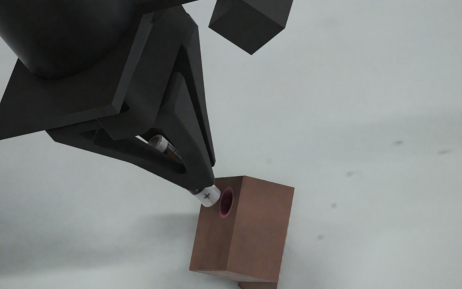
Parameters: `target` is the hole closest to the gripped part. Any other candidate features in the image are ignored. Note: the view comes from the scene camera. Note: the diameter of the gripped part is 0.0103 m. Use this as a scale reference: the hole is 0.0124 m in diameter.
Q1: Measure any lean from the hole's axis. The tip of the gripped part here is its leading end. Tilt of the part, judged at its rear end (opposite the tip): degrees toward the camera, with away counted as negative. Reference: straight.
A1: 10.6°
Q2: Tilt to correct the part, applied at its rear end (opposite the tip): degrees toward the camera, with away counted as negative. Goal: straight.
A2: -10.6°
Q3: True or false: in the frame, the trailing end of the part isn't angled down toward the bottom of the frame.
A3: True
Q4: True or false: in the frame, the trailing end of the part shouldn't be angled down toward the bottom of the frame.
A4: False
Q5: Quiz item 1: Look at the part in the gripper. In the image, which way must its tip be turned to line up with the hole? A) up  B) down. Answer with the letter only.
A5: A
